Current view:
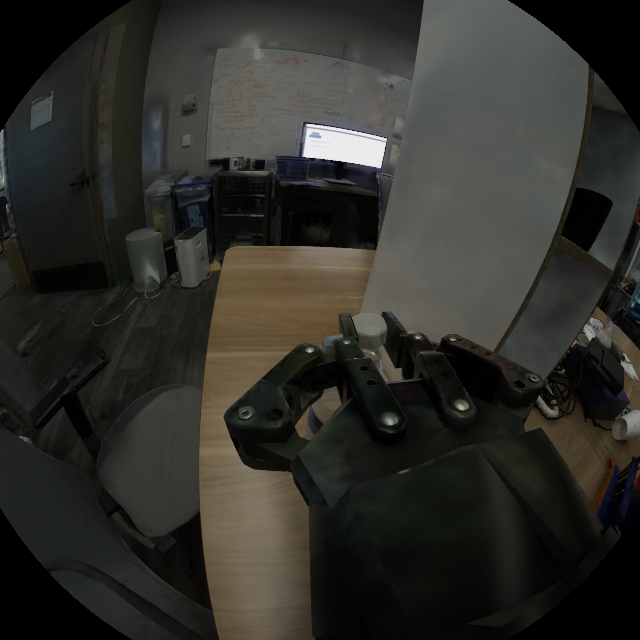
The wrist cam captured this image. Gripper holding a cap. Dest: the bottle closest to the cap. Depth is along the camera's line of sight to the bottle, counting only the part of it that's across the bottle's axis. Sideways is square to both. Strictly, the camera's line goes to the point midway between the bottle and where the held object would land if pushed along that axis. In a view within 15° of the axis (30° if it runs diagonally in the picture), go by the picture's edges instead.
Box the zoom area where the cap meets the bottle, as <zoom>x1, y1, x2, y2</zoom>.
<zoom>310, 280, 410, 380</zoom>
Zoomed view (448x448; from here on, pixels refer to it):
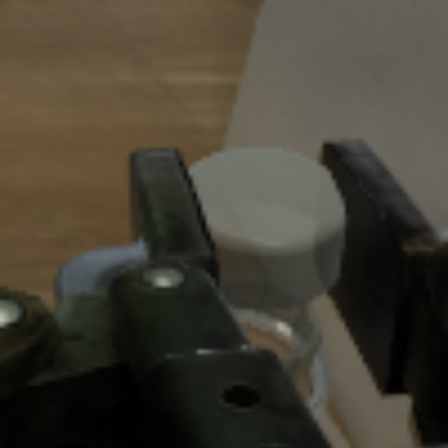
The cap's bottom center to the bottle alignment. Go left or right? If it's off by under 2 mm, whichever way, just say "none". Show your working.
Bottom at [257, 254], bottle at [262, 316]
Gap along the axis ≈ 12.1 mm
Pushed straight on, it lands at [237, 312]
Its miss has a component of 24.5 px left
Scale that way ≈ 6.45 px/mm
Offset = 24.5 / 6.45 = 3.8 mm
Final answer: right
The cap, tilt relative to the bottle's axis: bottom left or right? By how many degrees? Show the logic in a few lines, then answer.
Bottom at [257, 254]
10 mm back along its center line: [261, 199]
If it were straight, that would be at [274, 201]
The difference has a component of 12.7 px left
At about 7.01 px/mm, that's 12.7 / 7.01 = 1.8 mm
Its tail end leans asin(1.8 / 10) = 10° that way, so its bottom points right
Final answer: 10° right
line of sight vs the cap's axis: 52°
